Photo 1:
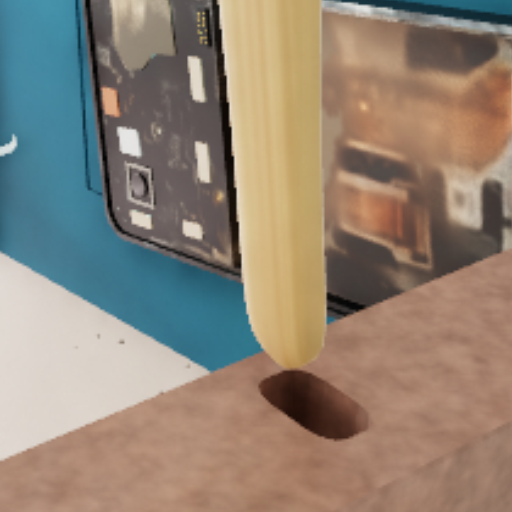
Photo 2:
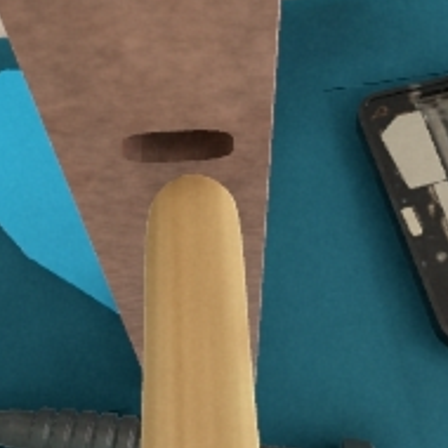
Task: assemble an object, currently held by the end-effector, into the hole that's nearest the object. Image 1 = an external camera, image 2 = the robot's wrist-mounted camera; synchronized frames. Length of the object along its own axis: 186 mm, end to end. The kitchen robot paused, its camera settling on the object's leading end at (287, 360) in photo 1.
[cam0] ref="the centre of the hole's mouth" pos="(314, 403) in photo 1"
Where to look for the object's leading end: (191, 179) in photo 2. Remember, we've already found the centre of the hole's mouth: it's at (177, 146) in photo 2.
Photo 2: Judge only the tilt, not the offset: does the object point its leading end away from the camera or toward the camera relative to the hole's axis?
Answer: Away

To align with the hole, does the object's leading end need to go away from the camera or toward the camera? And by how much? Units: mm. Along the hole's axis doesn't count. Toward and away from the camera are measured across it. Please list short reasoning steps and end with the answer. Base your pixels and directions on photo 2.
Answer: Photo 2: leading end at (191, 179), hole at (177, 146)
Photo 1: leading end at (287, 360), hole at (314, 403)
Let g be the gap along the axis, d the offset away from photo 2's camera, and s the offset to the right in photo 2
s ≈ 1.6 mm
In photo 2 it looks 3.7 mm out along the axis: 0.89 g + 0.47 d = 3.7
In photo 1 it looks -3.3 mm across the axis (right is positive): 0.73 d - 0.68 s = -3.3
Solving: g = 5.8 mm, d = -3.0 mm
Answer: Away, 3.0 mm
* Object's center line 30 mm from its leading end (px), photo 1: (274, 108)
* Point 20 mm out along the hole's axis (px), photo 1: (330, 240)
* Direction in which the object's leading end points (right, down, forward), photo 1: [0.08, 0.83, 0.55]
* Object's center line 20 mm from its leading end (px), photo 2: (197, 358)
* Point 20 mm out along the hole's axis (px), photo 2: (180, 317)
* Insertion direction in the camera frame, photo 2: [-0.06, -0.82, 0.57]
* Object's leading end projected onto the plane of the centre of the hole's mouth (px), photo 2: (190, 134)
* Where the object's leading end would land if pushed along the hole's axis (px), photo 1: (283, 405)

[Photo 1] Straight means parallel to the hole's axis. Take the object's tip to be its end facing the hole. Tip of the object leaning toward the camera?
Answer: No

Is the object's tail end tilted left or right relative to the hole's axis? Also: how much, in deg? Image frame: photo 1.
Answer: Left, 6°

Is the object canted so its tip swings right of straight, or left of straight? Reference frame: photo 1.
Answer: Right
